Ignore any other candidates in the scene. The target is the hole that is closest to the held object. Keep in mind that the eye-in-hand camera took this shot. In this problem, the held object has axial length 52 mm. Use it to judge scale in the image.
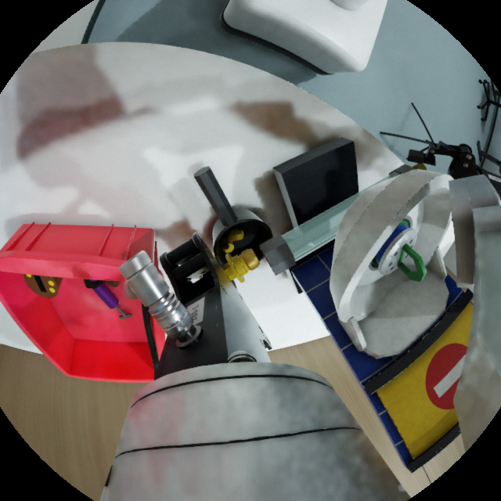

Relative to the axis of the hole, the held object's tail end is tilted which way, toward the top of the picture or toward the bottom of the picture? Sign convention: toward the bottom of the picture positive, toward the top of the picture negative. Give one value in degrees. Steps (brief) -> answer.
Leading end at x=256, y=256
20 mm back along its center line: x=235, y=267
If it were straight, that would be at x=235, y=267
The difference has a component of 0.4 px toward the bottom of the picture
At about 1.17 px/mm, that's 0.4 / 1.17 = 0.3 mm
Its tail end leans asin(0.3 / 20) = 1° that way, so its leading end points toward the top of the picture
So: 1
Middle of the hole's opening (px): x=267, y=260
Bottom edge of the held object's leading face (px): x=260, y=264
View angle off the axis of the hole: 89 deg
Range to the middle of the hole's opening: 17.4 cm
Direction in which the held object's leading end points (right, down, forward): [0.87, -0.50, -0.02]
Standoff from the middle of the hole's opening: 6.4 mm
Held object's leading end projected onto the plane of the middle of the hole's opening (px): x=262, y=252
